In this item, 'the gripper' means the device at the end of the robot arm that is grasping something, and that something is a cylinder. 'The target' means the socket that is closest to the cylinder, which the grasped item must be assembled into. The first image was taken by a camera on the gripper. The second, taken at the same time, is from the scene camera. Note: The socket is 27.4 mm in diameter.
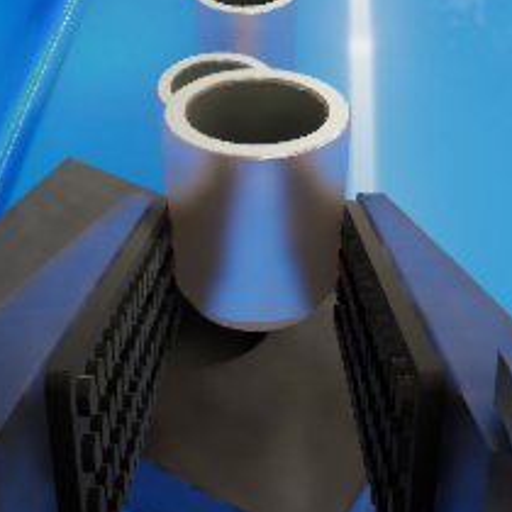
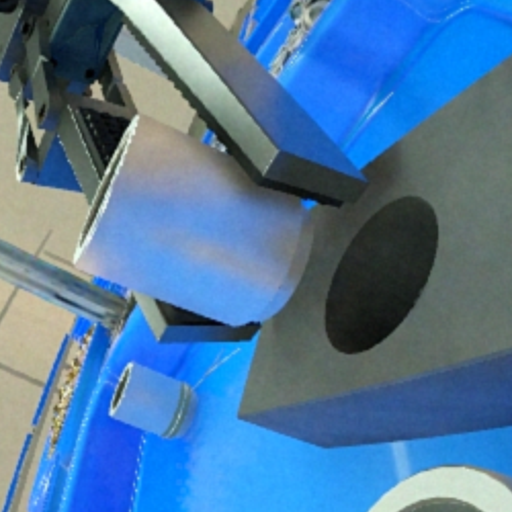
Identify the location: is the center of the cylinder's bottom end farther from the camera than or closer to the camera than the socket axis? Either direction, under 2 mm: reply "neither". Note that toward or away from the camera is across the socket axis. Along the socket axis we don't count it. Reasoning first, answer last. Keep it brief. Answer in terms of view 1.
View 1: leading end at (256,286), socket at (198,302)
View 2: leading end at (276,262), socket at (376,272)
Let g be the gap along the axis, d the offset away from view 1's camera, and s the offset to the right in view 1
s ≈ 9.5 mm
In view 1 it looks 1.7 mm out along the axis: 0.67 g + 0.74 d - 0.03 s = 1.7
In view 2 it looks 15.2 mm out along the axis: 0.87 g - 0.47 d + 0.15 s = 15.2
Solving: g = 11.6 mm, d = -7.8 mm
Answer: closer
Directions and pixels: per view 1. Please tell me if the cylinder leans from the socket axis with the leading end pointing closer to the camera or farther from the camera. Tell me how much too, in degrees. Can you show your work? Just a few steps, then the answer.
Leading end at (256,286)
30 mm back along its center line: (256,115)
If it were straight, that would be at (255,129)
The difference has a component of 16.2 px farther from the camera
At about 4.47 px/mm, that's 16.2 / 4.47 = 3.6 mm
Its tail end leans asin(3.6 / 30) = 7° that way, so its leading end points closer to the camera
Answer: 7 deg closer
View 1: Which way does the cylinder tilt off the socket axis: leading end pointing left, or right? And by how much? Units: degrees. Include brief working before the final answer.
Leading end at (256,286)
30 mm back along its center line: (256,115)
If it were straight, that would be at (255,129)
The difference has a component of 2.7 px right
At about 7.66 px/mm, that's 2.7 / 7.66 = 0.4 mm
Its tail end leans asin(0.4 / 30) = 1° that way, so its leading end points left
Answer: 1 deg left
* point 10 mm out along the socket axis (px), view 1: (194,261)
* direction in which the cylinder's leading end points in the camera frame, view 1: [-0.03, 0.64, 0.77]
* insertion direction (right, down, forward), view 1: [-0.03, 0.54, 0.84]
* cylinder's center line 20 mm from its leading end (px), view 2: (168,216)
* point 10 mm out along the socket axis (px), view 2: (324,243)
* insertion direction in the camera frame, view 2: [0.84, 0.41, 0.36]
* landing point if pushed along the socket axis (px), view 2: (332,291)
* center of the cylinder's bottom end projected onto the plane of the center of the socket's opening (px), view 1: (257,334)
